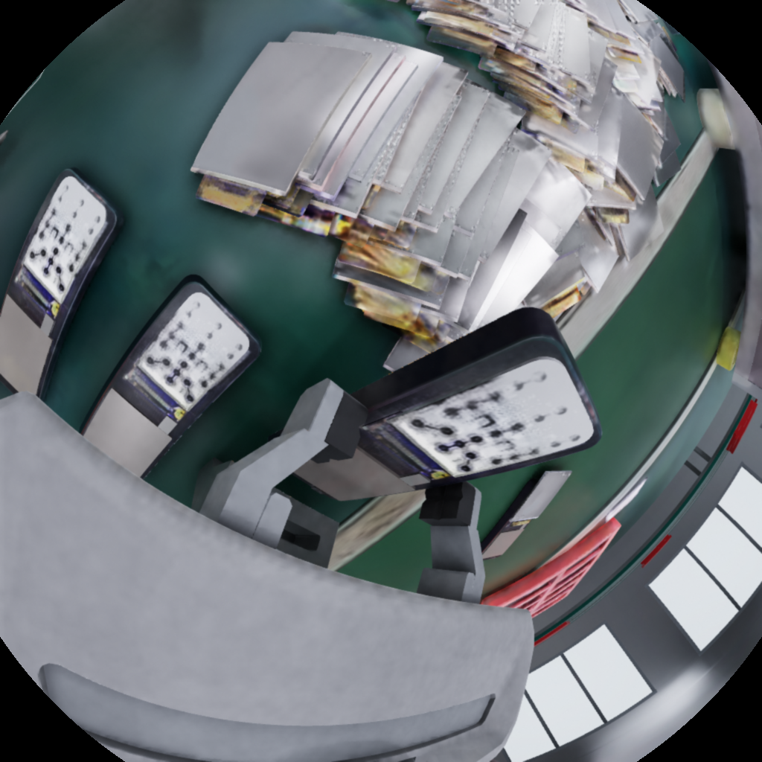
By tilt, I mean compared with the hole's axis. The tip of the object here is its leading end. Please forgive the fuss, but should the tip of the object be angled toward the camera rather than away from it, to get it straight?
Yes

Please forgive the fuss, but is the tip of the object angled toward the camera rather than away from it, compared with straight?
No

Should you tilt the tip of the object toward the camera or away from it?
toward

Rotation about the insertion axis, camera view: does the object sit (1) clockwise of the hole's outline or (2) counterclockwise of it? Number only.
1

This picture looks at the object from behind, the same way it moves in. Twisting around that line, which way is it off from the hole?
Clockwise.

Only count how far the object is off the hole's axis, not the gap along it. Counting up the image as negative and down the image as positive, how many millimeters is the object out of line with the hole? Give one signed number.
-26.7 mm

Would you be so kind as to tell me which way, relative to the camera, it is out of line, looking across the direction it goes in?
Away from the camera
